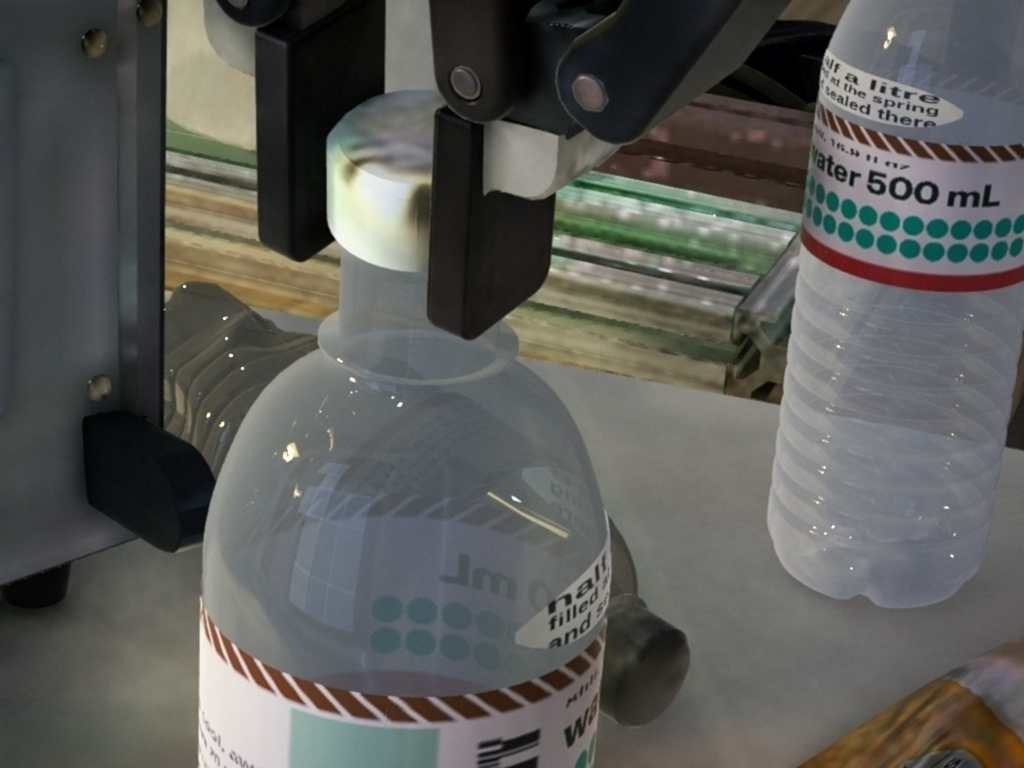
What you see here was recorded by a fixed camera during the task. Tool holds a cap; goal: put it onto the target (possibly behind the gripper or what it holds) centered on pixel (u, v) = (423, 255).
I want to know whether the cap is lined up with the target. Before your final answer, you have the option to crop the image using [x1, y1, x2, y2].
[300, 100, 630, 430]
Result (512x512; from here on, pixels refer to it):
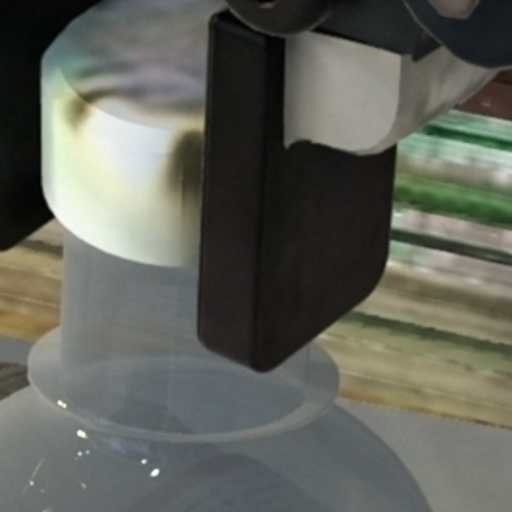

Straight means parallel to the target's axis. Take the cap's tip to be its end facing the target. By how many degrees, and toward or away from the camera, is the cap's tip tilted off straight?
15 degrees, away from the camera.

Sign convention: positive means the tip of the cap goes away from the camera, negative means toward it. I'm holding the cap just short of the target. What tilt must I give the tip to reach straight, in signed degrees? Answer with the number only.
-15

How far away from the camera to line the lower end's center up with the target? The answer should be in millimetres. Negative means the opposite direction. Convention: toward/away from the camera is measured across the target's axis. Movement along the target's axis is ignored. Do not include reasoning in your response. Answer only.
-0.2

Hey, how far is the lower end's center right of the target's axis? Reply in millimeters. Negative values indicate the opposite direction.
-0.7

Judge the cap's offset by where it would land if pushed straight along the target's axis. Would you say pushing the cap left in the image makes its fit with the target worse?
Yes

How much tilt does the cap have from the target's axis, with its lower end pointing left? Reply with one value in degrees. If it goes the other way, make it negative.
-1

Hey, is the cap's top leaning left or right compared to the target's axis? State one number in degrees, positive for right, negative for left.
-1

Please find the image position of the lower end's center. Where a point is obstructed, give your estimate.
(186, 180)

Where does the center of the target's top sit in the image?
(190, 241)

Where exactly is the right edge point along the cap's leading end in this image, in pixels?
(331, 185)

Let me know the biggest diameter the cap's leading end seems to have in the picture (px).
288

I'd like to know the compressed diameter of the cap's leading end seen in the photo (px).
168

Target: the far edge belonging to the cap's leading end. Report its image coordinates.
(190, 98)

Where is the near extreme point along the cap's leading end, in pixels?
(183, 267)

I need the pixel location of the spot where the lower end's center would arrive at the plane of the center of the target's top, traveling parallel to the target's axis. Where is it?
(183, 240)
